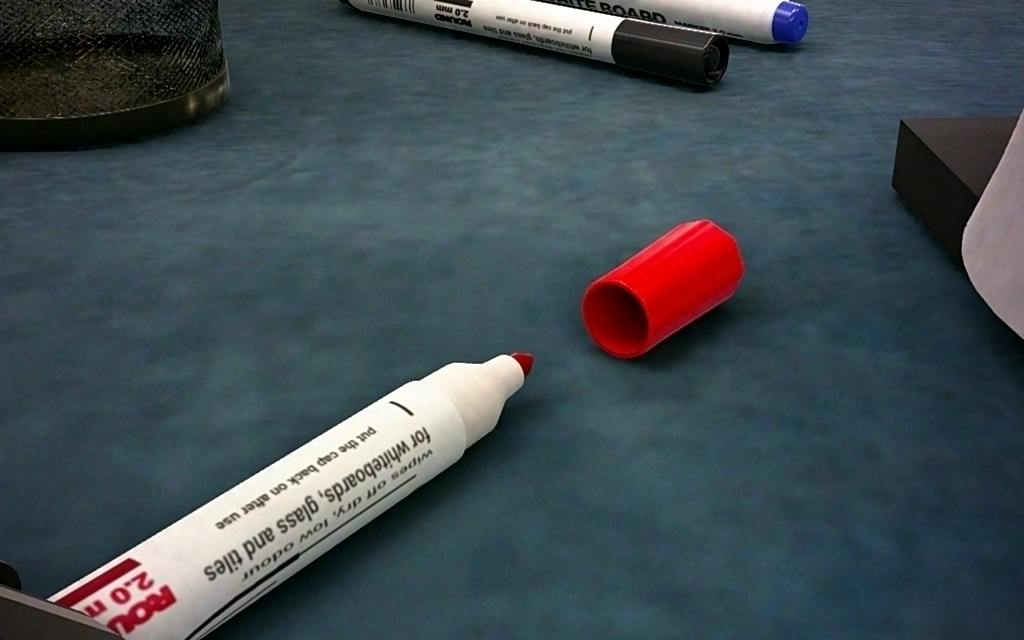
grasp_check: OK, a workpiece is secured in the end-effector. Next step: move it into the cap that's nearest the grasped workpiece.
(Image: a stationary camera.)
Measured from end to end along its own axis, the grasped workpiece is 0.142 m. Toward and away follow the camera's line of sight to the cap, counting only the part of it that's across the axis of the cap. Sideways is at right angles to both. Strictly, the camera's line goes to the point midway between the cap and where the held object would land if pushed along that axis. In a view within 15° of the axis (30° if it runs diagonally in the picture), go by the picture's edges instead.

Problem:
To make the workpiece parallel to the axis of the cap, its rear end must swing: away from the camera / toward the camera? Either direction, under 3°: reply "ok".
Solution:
ok

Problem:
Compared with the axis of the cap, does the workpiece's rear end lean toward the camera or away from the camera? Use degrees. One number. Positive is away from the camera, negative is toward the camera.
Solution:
0

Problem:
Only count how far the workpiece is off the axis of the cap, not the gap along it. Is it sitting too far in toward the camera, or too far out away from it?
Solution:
Too far out away from it

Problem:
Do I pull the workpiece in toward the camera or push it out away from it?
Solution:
Pull it in toward the camera, 5.0 mm.
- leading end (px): [530, 358]
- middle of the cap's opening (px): [616, 319]
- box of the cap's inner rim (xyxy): [585, 284, 648, 354]
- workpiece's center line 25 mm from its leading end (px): [435, 419]
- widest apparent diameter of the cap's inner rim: 75 px
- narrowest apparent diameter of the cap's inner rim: 56 px
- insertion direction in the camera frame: [0.61, -0.37, 0.70]
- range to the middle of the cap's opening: 23.6 cm
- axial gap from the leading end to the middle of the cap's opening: 0.0185 m
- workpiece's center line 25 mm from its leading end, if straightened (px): [435, 420]
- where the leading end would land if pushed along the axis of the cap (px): [591, 319]
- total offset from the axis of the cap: 0.0055 m
